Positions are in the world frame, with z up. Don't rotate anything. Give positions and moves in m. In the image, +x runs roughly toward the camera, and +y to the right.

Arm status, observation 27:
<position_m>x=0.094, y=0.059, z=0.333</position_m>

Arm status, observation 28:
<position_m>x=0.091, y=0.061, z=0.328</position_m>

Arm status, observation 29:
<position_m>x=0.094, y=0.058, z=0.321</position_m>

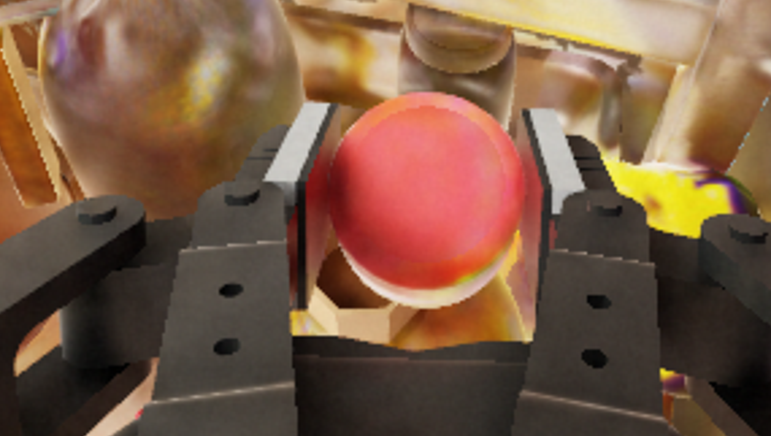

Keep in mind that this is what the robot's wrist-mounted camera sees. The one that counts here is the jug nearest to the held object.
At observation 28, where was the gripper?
x=0.091, y=0.061, z=0.328
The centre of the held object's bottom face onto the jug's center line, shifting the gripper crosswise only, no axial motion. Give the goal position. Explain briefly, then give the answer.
Now at x=0.094, y=0.058, z=0.321
Move by x=-0.009, y=-0.014, z=0.000
x: 0.094 - 0.009 = 0.085
y: 0.058 - 0.014 = 0.044
z: 0.321 + 0.000 = 0.321
Answer: x=0.085, y=0.044, z=0.321
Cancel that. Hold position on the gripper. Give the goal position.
x=0.094, y=0.058, z=0.321
